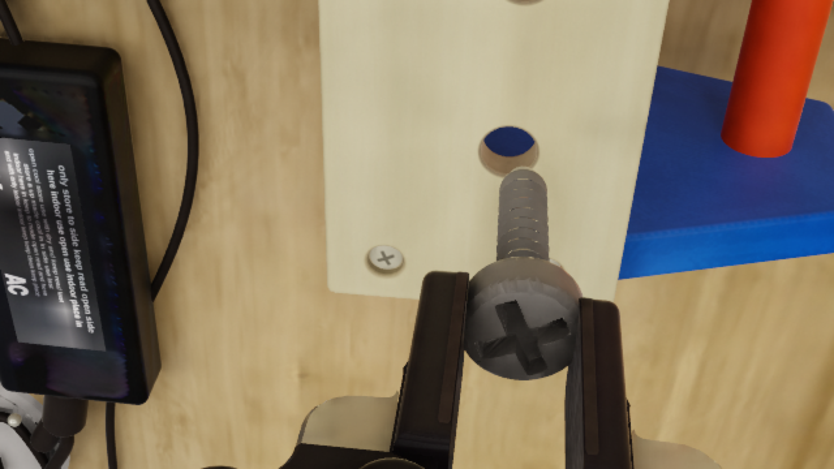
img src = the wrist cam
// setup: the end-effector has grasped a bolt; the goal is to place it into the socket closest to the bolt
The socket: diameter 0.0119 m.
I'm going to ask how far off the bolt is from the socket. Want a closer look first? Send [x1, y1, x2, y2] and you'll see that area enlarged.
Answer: [390, 70, 670, 350]
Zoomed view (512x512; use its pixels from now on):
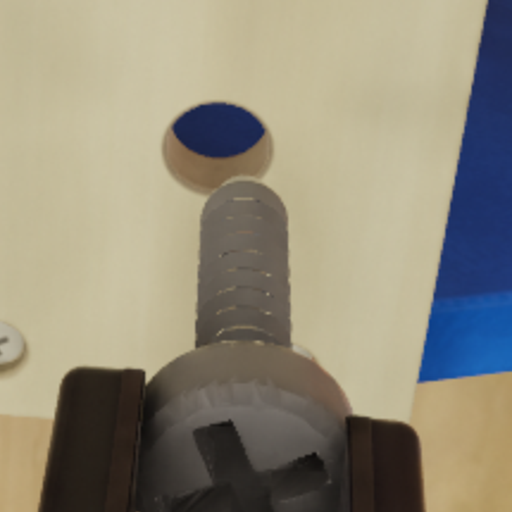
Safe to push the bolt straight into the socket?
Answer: No. Swing the bolt's back end 3° away from the camera, pivoting on its leading end. Shift the bolt 3.1 mm left and 6.5 mm away from the camera. Then slide it straight in.
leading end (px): x=244, y=198
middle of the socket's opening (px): x=217, y=150
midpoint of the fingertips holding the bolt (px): x=240, y=485
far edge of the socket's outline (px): x=216, y=194
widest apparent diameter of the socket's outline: 104 px
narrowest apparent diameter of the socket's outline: 89 px
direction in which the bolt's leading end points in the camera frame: [0.09, -0.54, 0.84]
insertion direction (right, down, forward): [0.10, -0.58, 0.81]
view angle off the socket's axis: 31°
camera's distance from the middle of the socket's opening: 21.8 cm
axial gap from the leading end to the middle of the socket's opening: 20.9 mm
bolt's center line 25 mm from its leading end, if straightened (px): x=241, y=337
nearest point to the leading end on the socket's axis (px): x=213, y=248
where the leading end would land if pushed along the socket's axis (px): x=245, y=102
